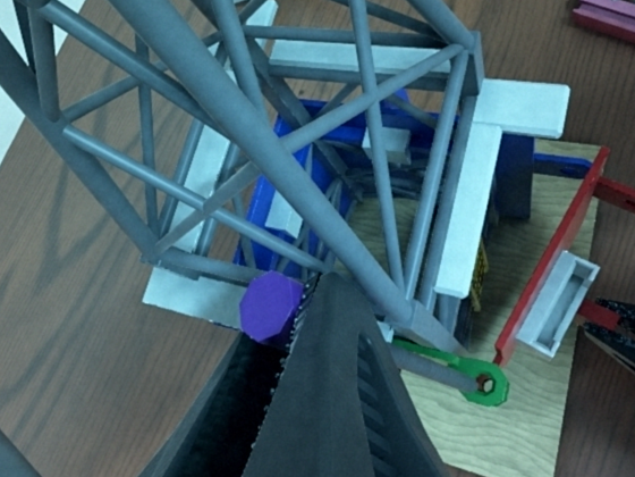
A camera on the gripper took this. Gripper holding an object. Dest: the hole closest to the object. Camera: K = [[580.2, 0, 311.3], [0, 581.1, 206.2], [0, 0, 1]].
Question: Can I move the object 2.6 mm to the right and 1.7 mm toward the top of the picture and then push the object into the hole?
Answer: No. Tilt the object's rear end 17° to the right and 7° toward the bottom of the picture, pivoting on its leading end. Then make that move, and push it straight in.

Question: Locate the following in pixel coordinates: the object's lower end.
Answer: (475, 387)

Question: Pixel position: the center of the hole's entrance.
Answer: (482, 382)

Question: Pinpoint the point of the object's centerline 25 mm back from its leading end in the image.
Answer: (447, 376)

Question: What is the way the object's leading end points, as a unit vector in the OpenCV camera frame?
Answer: [0.58, 0.37, 0.72]

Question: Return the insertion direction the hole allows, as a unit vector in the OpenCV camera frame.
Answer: [0.32, 0.31, 0.90]

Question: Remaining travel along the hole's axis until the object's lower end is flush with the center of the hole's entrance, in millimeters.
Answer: Unclear when looking along the axis: roughly 0 to 13 mm. A side view would help.

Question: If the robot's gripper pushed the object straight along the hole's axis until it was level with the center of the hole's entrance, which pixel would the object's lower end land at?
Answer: (476, 387)

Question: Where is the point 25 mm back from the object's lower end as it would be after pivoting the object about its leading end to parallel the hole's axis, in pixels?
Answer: (470, 384)
